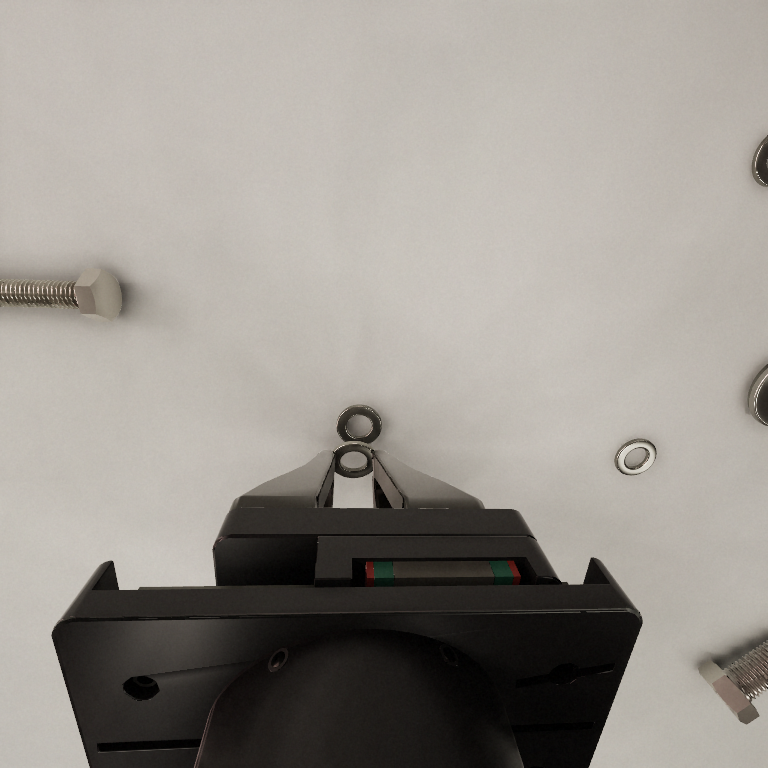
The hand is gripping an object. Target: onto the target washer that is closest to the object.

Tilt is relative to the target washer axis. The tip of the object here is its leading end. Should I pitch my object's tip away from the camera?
Yes.

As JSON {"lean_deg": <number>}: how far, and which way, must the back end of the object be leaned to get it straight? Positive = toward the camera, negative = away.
{"lean_deg": 12}

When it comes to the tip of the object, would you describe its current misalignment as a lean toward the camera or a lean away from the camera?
Toward

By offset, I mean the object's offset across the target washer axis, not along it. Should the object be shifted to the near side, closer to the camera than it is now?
Yes

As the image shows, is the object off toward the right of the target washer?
No

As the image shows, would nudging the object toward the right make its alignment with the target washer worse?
No
